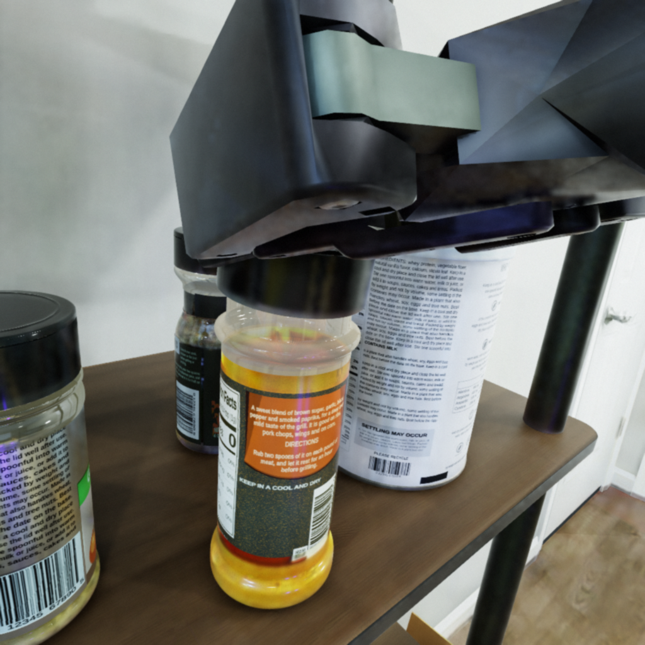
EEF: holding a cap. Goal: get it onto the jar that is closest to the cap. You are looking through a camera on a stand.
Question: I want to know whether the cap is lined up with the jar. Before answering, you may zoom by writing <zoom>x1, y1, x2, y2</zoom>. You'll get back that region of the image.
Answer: <zoom>120, 140, 410, 430</zoom>
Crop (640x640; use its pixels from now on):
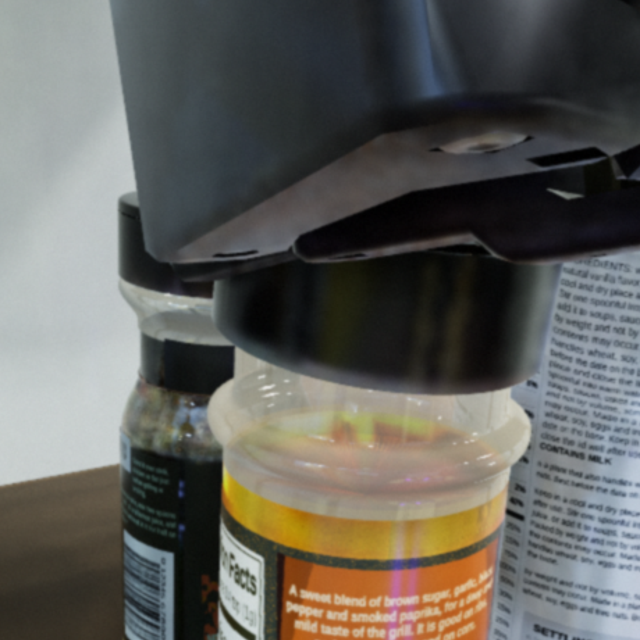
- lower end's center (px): (380, 331)
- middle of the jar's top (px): (372, 396)
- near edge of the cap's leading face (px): (375, 391)
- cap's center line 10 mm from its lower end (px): (388, 274)
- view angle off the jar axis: 72 degrees
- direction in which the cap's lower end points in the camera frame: [-0.16, 0.92, 0.36]
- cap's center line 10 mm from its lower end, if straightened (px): (384, 272)
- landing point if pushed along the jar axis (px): (375, 396)
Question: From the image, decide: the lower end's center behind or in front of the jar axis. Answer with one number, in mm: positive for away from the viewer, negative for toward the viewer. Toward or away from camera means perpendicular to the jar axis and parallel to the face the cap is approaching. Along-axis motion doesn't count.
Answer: 0.0
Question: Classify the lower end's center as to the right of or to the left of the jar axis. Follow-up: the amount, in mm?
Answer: right, 0.5 mm
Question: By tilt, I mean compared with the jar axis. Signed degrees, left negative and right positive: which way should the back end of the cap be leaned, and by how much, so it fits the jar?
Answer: -4°
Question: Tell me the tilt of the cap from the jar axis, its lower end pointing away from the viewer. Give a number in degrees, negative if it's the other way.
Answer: 3
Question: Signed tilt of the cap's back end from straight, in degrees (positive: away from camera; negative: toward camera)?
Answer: -3°
